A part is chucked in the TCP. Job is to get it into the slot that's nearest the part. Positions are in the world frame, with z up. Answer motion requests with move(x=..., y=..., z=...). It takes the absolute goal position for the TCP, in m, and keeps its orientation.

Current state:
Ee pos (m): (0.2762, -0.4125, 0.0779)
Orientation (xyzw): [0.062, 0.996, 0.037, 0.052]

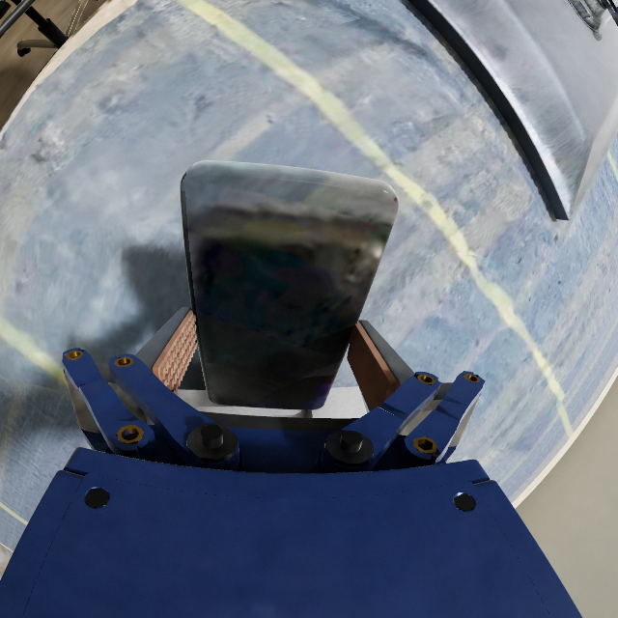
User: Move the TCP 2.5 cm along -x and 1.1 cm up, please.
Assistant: move(x=0.2512, y=-0.4125, z=0.0889)
